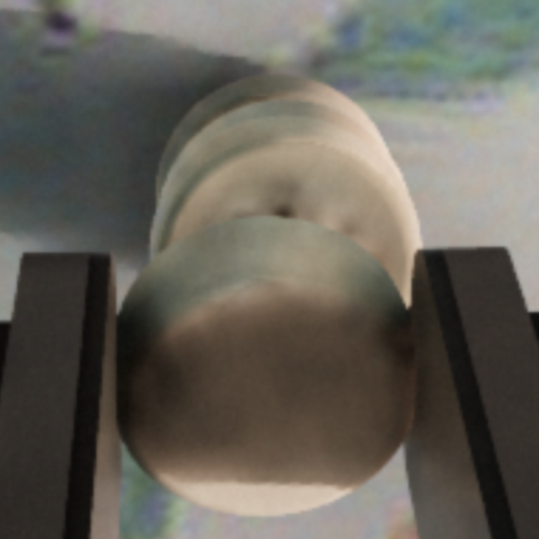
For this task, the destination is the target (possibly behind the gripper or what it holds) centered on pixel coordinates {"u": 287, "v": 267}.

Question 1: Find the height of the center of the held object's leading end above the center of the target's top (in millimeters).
11
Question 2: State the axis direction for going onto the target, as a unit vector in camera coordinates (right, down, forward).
[-0.05, -0.23, 0.97]
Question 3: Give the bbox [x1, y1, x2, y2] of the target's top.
[154, 136, 419, 392]
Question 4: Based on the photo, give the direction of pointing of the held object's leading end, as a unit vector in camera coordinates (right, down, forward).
[-0.09, -0.53, 0.84]
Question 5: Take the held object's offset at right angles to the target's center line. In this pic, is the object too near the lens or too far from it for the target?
Too far
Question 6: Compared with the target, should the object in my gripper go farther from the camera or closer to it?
It should go closer to the camera.
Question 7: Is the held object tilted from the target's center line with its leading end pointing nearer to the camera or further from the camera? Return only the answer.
Nearer
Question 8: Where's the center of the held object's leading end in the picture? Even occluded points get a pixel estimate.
(261, 330)
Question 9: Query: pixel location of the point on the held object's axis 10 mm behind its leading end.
(267, 408)
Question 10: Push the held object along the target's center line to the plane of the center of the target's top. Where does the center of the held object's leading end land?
(260, 289)
